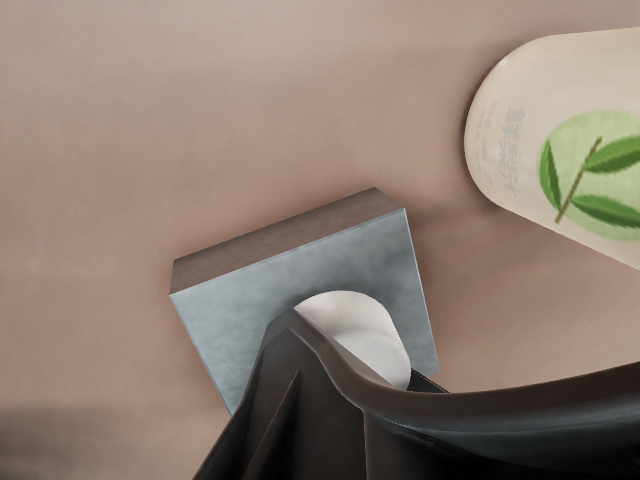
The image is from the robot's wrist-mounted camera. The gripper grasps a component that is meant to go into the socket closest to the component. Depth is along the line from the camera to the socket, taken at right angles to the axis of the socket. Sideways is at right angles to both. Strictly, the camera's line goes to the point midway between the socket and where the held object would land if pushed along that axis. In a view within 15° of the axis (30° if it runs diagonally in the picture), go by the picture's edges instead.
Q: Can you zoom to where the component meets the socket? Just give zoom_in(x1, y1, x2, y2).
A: zoom_in(180, 150, 470, 440)
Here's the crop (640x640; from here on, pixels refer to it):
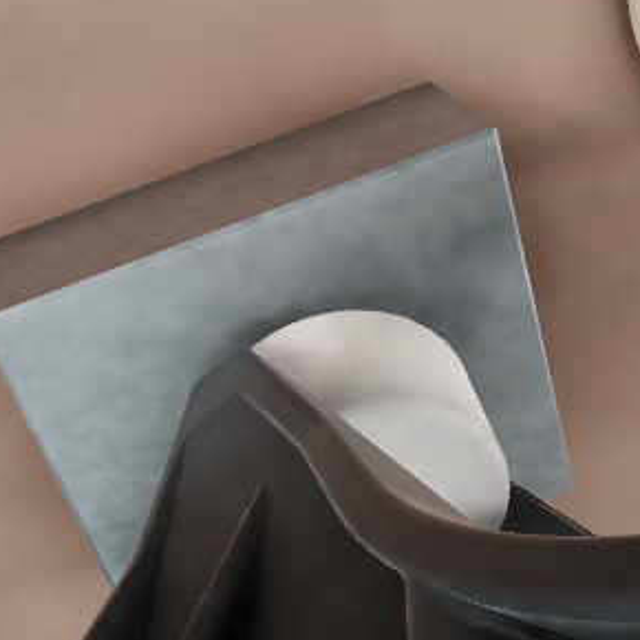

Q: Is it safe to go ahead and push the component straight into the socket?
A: Not yet. Tilt the component's rear end 7° to the right and 4° nearer to the camera, pivoting on its leading end. Shift the component 1.1 mm to the right and 9.4 mm further from the camera. Then push it straight in.

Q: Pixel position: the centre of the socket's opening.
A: [353, 430]

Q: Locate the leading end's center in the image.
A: [340, 420]

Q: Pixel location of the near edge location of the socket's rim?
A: [303, 330]

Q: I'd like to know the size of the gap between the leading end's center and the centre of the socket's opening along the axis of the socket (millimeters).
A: 8.6

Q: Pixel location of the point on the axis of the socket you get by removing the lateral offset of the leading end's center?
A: [369, 462]

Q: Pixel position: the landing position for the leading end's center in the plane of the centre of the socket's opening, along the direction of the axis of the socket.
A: [325, 389]

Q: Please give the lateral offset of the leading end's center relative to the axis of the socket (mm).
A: 9.5
